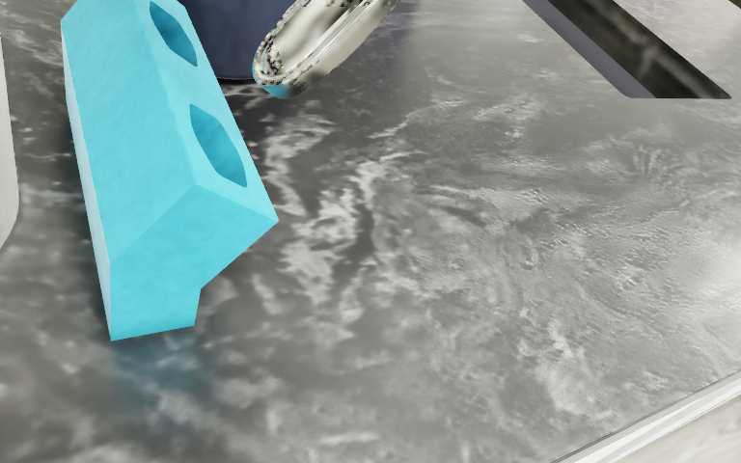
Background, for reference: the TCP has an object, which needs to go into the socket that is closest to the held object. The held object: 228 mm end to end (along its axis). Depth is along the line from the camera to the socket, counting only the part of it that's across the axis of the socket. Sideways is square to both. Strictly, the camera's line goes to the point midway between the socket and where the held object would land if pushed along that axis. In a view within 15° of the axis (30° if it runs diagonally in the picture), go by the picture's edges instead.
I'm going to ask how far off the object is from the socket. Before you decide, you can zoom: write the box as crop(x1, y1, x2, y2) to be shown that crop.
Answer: crop(80, 0, 350, 270)
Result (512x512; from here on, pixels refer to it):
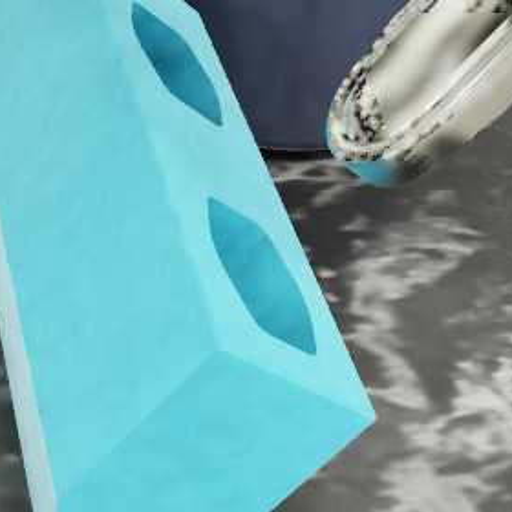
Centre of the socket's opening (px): [261, 274]
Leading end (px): [344, 161]
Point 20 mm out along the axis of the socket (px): [369, 170]
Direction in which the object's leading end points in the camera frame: [-0.76, 0.60, 0.26]
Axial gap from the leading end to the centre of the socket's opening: 18 mm
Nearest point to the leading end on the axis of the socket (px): [359, 180]
